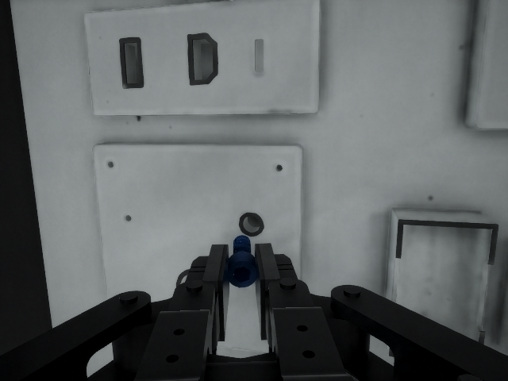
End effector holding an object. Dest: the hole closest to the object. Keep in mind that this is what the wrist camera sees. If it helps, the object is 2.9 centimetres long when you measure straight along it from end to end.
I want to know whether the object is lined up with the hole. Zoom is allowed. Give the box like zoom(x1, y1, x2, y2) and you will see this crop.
zoom(200, 180, 300, 280)
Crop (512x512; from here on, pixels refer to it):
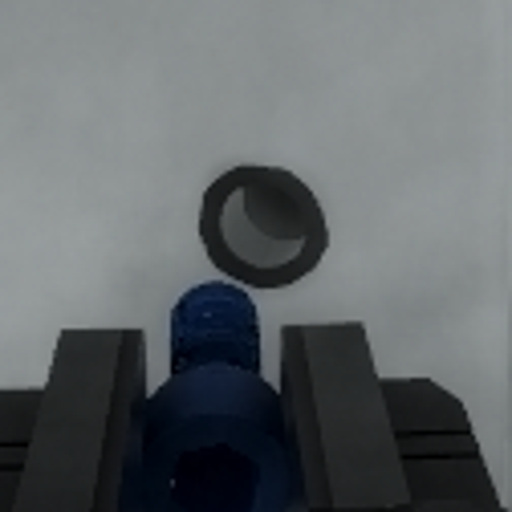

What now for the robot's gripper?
Tilt the object's tail end 14° left and 8° up in the image, pivoting on its leading end. Shift the object 1.9 mm right and 5.6 mm up in the image. Then slide it straight in.
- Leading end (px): (214, 318)
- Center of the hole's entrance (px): (262, 227)
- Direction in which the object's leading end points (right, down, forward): [-0.03, -0.33, 0.94]
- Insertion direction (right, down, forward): [0.22, -0.20, 0.96]
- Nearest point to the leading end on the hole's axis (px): (234, 262)
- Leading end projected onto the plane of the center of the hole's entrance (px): (243, 280)
